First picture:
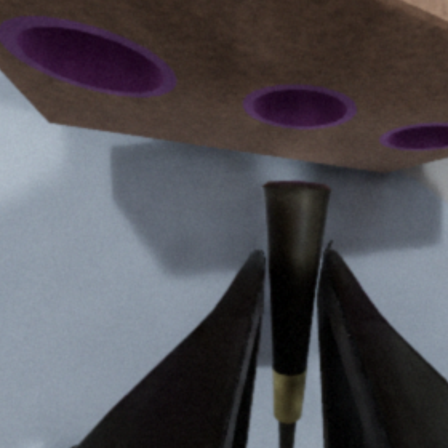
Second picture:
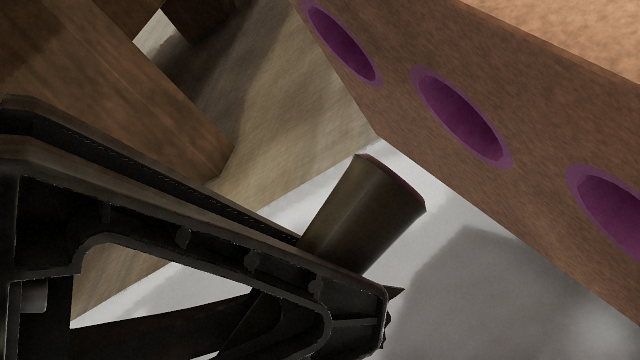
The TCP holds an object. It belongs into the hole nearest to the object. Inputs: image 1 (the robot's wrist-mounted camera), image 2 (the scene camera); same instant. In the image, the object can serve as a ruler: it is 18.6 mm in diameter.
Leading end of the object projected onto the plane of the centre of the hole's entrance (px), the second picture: [458, 116]
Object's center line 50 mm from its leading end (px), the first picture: [290, 353]

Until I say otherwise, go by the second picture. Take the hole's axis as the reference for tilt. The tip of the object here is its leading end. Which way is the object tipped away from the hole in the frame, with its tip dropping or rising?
rising
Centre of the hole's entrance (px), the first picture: [299, 110]
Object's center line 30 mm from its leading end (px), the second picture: [303, 290]
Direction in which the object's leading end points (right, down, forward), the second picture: [0.63, -0.77, 0.04]
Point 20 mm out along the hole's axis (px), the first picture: [297, 190]
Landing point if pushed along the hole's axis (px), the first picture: [300, 109]

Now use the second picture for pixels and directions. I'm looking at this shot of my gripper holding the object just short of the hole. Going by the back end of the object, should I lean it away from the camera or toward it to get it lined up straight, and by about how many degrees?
Toward the camera, 3.8°

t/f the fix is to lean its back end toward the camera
true
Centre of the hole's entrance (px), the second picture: [459, 118]
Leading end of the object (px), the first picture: [297, 180]
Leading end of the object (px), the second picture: [396, 174]

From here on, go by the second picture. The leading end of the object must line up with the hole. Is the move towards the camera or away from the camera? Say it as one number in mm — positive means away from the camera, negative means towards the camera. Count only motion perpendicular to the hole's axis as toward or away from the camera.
0.3
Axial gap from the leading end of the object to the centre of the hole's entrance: 17.6 mm
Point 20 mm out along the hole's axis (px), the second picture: [390, 184]

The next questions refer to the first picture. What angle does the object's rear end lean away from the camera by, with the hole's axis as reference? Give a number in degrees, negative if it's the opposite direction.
8.1

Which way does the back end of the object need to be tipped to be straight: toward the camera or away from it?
The back end needs to be tipped toward the camera.
